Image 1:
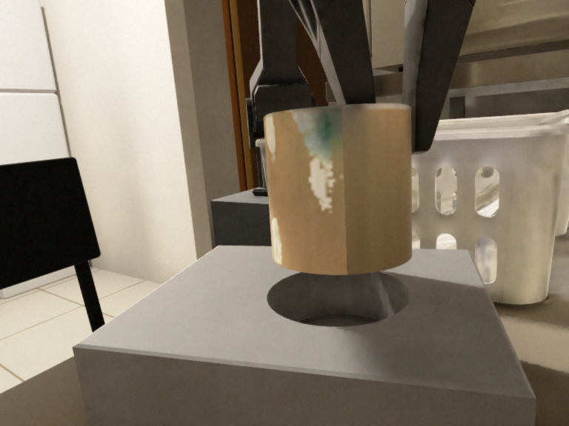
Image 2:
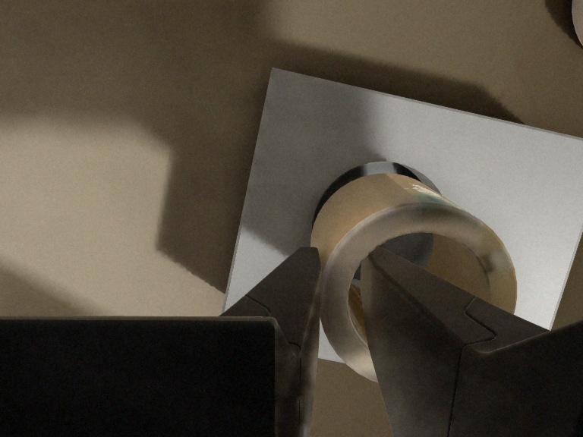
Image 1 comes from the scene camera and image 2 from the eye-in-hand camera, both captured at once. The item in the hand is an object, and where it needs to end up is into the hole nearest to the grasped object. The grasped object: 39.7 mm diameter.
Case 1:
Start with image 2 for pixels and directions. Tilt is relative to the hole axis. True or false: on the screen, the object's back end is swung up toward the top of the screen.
False

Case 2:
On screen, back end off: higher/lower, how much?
Lower, 3.1°
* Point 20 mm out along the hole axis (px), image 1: (333, 226)
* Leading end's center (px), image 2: (382, 244)

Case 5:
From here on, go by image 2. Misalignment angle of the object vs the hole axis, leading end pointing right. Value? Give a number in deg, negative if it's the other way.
0.7
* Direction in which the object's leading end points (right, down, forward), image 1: [0.06, 0.98, 0.16]
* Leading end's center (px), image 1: (340, 253)
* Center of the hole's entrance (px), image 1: (336, 292)

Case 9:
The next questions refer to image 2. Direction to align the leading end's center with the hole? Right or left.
Right
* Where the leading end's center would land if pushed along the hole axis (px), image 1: (342, 289)
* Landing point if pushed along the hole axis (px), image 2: (375, 236)
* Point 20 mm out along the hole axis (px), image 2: (395, 246)

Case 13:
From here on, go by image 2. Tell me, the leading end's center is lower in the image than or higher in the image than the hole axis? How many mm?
Lower, 1 mm

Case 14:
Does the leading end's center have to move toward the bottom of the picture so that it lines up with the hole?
No
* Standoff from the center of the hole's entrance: 11 mm
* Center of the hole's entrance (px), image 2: (381, 231)
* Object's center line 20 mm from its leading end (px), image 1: (338, 184)
